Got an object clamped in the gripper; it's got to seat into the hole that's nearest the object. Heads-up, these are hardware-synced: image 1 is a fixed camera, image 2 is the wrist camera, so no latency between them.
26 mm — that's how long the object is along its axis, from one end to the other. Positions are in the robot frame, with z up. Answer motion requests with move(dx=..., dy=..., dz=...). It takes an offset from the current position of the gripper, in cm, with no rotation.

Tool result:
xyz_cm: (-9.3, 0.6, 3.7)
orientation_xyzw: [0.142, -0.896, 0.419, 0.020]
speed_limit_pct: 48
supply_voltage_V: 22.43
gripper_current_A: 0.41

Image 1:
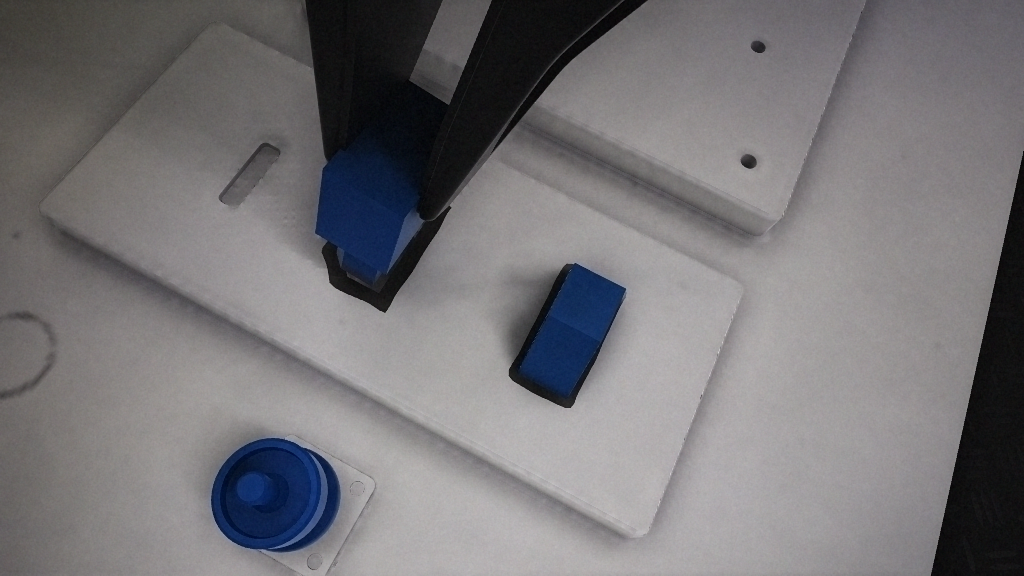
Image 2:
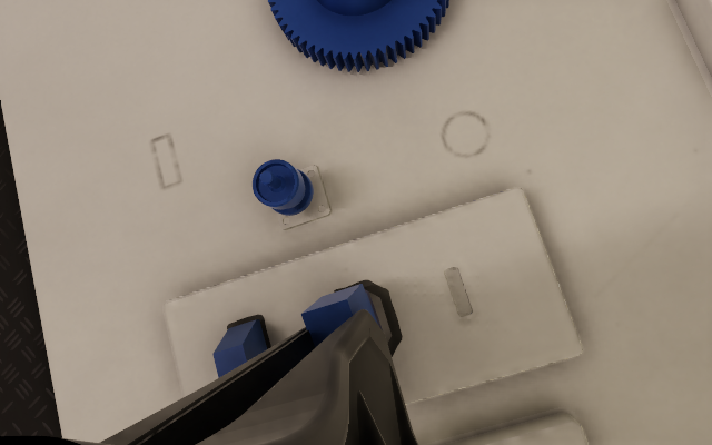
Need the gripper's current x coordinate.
-9.3
